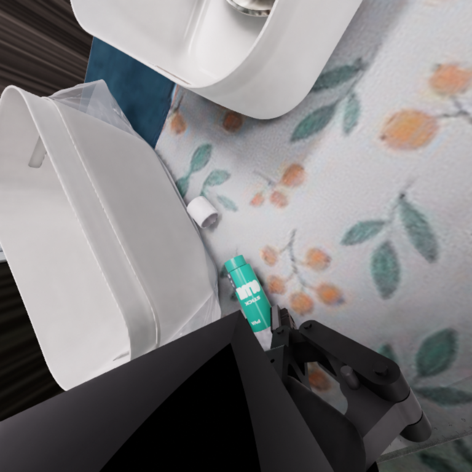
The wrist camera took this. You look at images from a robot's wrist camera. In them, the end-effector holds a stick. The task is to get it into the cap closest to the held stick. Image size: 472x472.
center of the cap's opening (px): [210, 220]
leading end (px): [233, 259]
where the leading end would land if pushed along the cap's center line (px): [202, 223]
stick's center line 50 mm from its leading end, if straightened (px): [269, 301]
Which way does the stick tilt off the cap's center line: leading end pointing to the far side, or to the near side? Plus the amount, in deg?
0°
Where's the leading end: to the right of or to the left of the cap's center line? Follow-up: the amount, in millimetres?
left, 8 mm
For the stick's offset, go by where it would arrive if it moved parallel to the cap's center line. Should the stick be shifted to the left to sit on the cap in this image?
No
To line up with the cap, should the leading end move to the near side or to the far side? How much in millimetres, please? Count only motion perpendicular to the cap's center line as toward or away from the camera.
Unclear from this view: probably between 0 mm and 12 mm to the far side. I'd look again from closer, or from another side.
